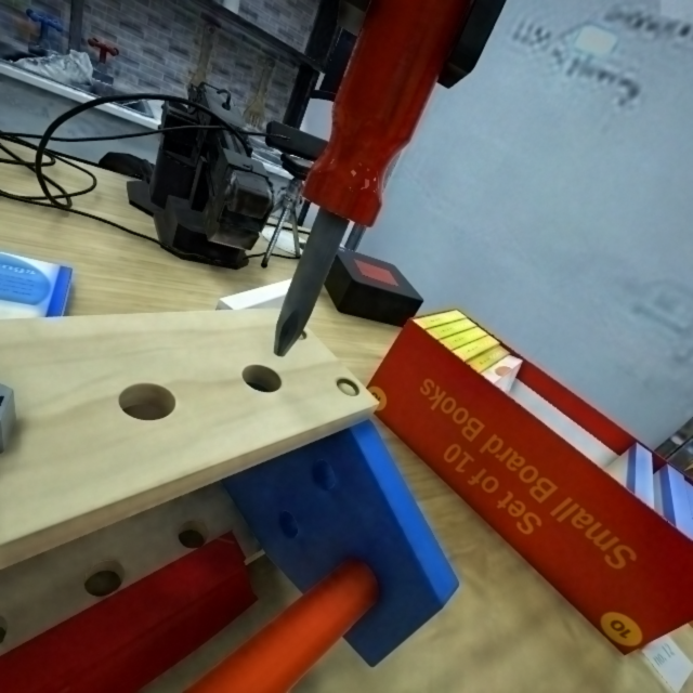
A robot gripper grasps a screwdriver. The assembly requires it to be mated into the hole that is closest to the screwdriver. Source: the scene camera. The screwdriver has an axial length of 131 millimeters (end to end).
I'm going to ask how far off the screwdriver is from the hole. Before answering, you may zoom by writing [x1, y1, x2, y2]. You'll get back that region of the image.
[230, 250, 370, 390]
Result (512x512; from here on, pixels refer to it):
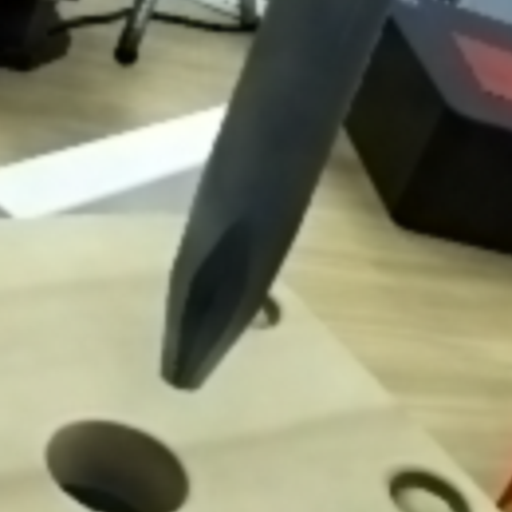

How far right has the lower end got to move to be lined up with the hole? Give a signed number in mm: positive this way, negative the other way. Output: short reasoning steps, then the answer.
Lower end at (178, 382), hole at (118, 468)
Gap along the axis ≈ 11.3 mm
Pushed straight in, it lands at (141, 467)
Its miss has a component of 20.7 px right
Scale that way ≈ 9.98 px/mm
Offset = 20.7 / 9.98 = 2.1 mm
Answer: -2.1

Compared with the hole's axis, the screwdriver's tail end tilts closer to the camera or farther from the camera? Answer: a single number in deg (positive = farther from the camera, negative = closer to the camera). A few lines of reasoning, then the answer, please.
If it were straight, the screwdriver would be seen about 56° from end-on
It's seen about 65° from end-on
Its tail end leans 65 - 56 = 9° farther from the camera, so its lower end points closer to the camera
Answer: 9
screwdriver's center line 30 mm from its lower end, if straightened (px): (294, 121)
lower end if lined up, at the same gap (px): (155, 381)
